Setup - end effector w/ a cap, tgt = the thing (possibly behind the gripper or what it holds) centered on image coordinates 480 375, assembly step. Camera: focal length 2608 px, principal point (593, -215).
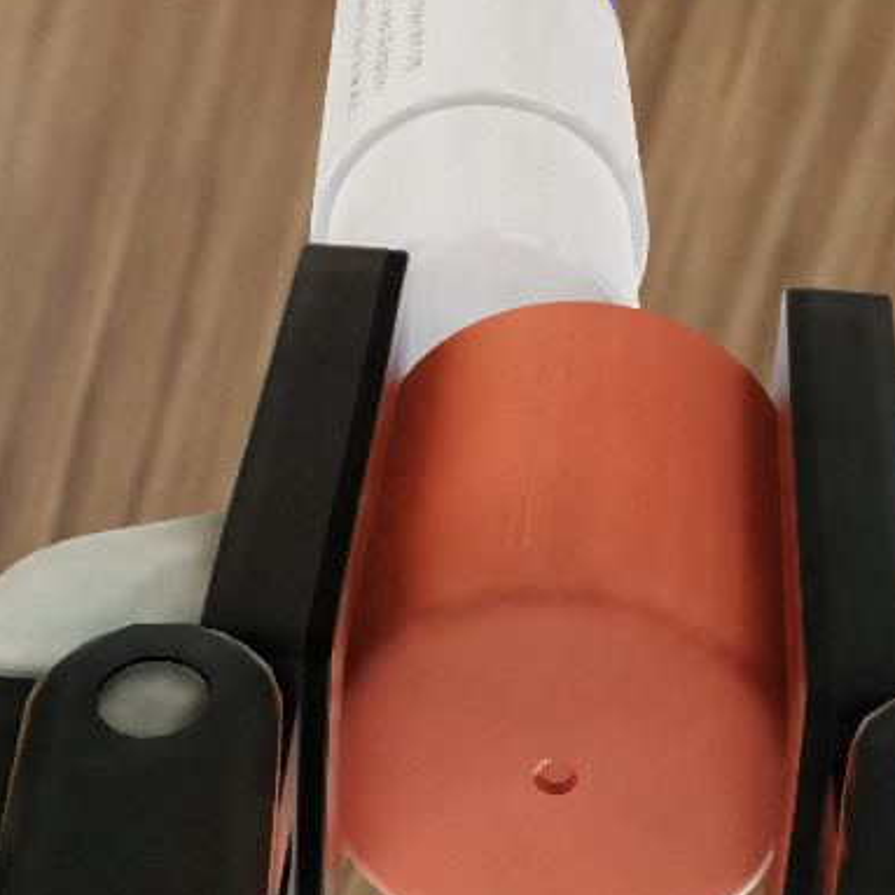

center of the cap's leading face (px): (583, 481)
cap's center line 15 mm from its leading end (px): (568, 642)
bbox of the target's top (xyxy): [314, 228, 645, 516]
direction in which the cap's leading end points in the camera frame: [0.06, -0.37, 0.93]
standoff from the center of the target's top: 0.0190 m
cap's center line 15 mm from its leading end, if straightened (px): (596, 631)
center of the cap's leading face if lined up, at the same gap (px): (483, 535)
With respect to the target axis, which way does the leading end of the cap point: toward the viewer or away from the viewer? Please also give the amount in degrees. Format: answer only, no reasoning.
toward, 2.8°
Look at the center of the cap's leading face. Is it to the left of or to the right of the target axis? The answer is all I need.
right
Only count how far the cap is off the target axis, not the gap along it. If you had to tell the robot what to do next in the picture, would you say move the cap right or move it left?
I'd say move it left.
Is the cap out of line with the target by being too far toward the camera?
Yes
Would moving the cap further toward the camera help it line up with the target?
No
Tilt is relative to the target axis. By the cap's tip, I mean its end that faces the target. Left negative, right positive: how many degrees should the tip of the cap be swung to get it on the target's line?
-6.2°
